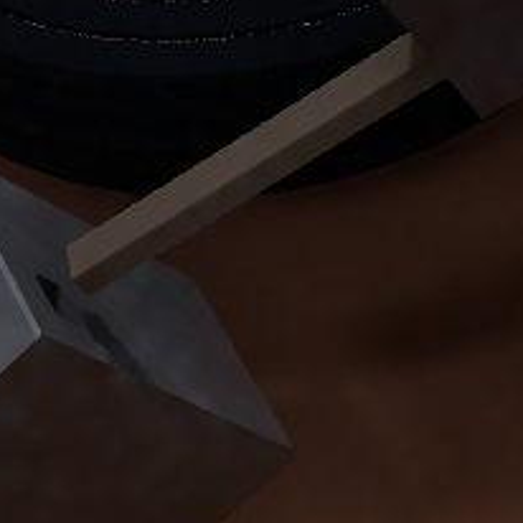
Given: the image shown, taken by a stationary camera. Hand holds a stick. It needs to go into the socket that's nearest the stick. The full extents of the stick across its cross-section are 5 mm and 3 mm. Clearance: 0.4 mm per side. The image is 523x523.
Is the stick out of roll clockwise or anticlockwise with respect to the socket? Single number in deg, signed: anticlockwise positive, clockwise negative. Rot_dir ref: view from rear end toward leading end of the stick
-13
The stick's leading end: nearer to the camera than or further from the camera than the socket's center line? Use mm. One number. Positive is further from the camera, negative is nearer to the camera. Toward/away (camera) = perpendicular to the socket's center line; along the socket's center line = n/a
3.6
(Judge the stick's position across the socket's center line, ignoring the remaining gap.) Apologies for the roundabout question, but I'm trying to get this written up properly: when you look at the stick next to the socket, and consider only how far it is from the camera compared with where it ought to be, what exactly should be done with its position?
Move it closer to the camera
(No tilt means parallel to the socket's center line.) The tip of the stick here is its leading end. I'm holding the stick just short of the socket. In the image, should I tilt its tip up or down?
Down
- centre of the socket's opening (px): (57, 300)
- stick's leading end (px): (78, 271)
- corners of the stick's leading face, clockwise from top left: (65, 244), (84, 261), (91, 298), (72, 281)
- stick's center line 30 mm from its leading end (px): (346, 105)
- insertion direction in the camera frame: [-0.68, 0.67, 0.29]
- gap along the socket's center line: 2.2 mm
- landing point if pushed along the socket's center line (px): (62, 286)
